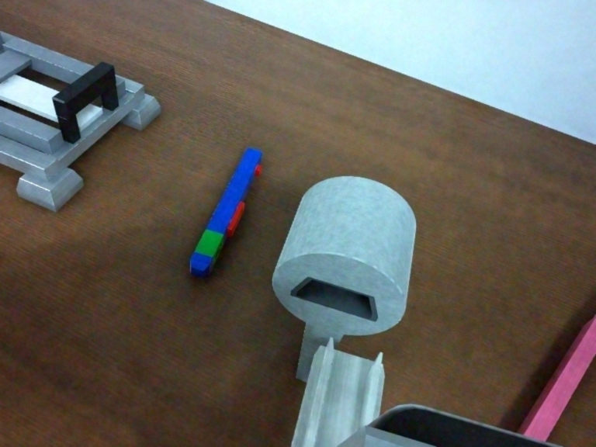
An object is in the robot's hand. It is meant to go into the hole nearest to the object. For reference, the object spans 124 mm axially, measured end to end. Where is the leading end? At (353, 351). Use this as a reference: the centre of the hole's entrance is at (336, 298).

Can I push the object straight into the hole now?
No. Move the object 11.4 mm left and 16.1 mm to the near side. Then slide it straight in.
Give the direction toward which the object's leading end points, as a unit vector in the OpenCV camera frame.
[0.25, -0.71, 0.66]
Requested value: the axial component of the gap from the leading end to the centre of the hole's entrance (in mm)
12.5
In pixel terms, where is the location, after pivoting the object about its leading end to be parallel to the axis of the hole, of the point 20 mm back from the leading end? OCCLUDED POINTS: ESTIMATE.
(343, 396)
